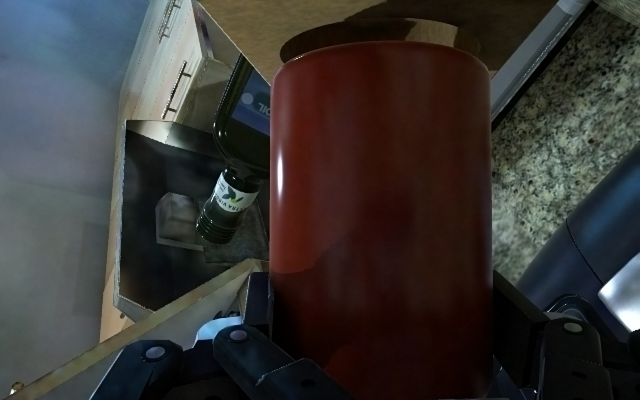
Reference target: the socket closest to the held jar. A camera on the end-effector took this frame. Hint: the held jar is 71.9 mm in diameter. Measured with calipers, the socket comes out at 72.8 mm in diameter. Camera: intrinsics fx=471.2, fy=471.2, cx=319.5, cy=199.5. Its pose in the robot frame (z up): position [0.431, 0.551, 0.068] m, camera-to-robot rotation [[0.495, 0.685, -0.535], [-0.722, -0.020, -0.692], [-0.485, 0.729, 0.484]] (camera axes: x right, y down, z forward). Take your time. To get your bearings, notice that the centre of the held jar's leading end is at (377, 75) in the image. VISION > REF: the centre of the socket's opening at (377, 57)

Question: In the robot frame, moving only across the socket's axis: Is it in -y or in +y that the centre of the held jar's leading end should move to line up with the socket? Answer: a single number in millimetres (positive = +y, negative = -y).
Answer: -12.7
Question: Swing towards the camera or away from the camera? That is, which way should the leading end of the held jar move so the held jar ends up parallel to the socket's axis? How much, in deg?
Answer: Towards, 1°
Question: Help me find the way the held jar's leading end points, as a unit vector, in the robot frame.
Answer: [-0.70, 0.00, -0.71]
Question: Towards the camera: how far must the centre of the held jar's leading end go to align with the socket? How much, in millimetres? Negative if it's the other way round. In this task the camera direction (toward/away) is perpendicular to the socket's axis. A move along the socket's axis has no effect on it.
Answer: -16.4
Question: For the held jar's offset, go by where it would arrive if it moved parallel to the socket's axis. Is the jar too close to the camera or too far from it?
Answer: Too close
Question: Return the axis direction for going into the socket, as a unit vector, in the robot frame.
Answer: [-0.69, 0.00, -0.72]
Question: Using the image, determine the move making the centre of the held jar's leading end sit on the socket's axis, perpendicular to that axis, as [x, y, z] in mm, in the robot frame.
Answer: [-7.5, -12.7, 7.2]
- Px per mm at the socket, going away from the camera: 0.9
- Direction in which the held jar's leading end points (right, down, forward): [0.00, -1.00, 0.03]
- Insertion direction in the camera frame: [0.01, -1.00, 0.02]
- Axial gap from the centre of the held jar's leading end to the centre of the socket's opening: 11.4 mm
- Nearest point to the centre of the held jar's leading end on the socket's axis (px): (377, 87)
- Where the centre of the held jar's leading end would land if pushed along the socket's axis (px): (377, 41)
